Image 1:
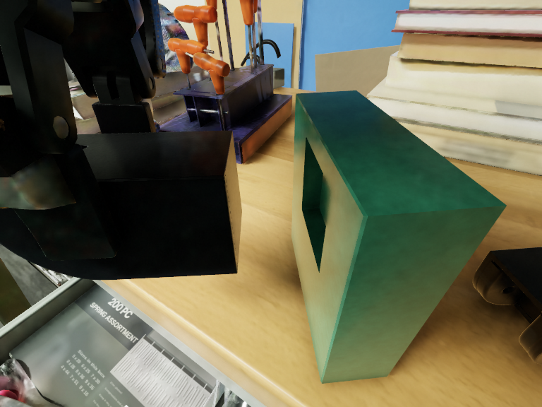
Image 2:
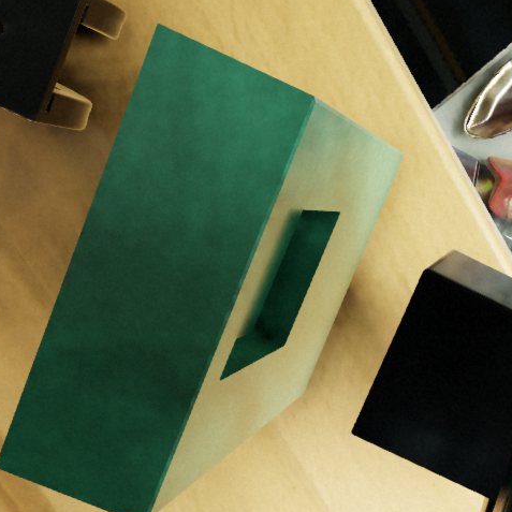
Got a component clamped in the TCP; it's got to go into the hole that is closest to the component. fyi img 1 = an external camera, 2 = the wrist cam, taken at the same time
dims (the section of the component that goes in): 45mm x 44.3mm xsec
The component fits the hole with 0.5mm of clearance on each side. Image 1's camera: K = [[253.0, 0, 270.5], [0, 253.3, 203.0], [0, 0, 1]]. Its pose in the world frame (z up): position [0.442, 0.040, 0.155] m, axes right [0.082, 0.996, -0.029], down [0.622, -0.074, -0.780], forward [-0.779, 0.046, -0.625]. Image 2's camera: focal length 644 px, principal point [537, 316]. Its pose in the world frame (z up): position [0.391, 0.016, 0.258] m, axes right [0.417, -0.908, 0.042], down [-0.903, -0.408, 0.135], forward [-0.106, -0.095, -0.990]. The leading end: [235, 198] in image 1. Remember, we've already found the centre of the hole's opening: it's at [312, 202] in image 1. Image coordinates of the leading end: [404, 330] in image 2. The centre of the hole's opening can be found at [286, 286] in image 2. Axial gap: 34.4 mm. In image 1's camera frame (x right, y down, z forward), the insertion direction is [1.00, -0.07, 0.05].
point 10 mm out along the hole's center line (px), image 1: [291, 204]
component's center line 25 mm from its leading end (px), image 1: [176, 201]
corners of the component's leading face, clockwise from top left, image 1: [233, 129], [242, 210], [238, 274], [223, 176]
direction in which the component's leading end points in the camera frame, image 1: [1.00, -0.06, 0.03]
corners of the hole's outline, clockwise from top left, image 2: [288, 208], [340, 211], [285, 345], [218, 381]
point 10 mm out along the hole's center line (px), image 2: [321, 302]
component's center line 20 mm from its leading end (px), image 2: [473, 363]
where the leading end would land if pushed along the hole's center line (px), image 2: [280, 276]
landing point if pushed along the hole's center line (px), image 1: [315, 192]
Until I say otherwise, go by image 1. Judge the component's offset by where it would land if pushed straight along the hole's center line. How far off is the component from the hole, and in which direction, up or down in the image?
4 mm up
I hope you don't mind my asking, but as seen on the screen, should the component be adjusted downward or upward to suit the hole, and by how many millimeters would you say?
Downward, 4 mm
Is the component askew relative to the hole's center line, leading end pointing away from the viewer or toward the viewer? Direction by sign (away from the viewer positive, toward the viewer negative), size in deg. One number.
-1.0
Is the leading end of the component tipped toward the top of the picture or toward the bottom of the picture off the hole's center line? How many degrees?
down, 0.9°
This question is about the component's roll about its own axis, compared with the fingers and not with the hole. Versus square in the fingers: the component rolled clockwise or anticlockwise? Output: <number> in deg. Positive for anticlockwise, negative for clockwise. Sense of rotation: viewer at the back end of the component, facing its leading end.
-0.5
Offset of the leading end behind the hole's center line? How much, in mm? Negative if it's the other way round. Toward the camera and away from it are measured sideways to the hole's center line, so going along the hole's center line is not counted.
-8
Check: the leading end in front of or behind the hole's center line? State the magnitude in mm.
in front, 8 mm
